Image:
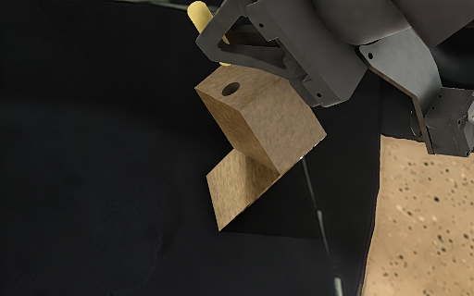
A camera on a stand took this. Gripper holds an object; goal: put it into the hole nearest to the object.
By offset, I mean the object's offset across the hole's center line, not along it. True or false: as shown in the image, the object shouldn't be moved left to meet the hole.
False

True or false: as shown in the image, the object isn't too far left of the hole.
True

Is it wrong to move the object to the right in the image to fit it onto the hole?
Yes

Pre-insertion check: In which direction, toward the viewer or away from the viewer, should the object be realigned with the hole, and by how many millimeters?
Away from the viewer, 2.4 mm
